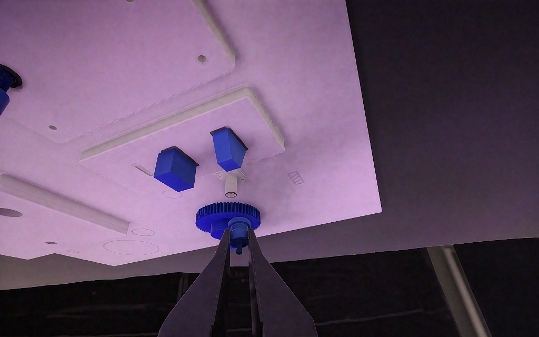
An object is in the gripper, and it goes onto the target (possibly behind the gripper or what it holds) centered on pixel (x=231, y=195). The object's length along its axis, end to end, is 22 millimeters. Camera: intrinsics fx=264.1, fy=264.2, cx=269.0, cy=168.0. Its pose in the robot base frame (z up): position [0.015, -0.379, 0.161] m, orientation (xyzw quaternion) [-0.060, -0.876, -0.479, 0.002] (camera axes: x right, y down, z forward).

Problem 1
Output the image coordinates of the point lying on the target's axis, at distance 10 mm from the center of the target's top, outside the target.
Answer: (230, 208)
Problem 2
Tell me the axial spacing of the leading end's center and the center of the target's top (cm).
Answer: 2.13 cm
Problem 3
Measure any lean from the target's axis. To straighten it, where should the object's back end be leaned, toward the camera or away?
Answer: It should be leaned away from the camera.
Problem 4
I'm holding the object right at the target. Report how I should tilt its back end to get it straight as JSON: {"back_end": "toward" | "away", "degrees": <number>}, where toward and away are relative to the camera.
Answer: {"back_end": "away", "degrees": 12.9}
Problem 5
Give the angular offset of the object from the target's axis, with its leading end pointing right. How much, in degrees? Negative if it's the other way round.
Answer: +0.2
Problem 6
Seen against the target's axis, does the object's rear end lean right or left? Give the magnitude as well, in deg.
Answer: left, 0.2°
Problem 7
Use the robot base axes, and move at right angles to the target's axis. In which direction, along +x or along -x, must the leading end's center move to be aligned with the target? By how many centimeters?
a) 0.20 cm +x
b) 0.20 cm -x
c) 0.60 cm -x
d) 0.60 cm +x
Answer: d
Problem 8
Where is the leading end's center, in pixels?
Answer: (239, 222)
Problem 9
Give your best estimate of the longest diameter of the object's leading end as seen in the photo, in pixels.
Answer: 22 px
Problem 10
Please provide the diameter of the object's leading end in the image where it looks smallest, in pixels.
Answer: 12 px
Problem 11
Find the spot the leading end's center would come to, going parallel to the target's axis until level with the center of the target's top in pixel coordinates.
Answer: (239, 194)
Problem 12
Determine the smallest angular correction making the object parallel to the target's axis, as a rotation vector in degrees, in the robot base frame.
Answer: [-13, 3, 0]
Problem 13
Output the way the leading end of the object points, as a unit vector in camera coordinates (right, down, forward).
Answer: [-0.08, -0.70, 0.71]
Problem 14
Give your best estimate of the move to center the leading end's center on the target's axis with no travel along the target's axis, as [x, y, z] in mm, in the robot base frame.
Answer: [6.0, -0.8, 0.0]
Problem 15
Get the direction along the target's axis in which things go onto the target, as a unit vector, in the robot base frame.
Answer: [0.00, 0.00, -1.00]
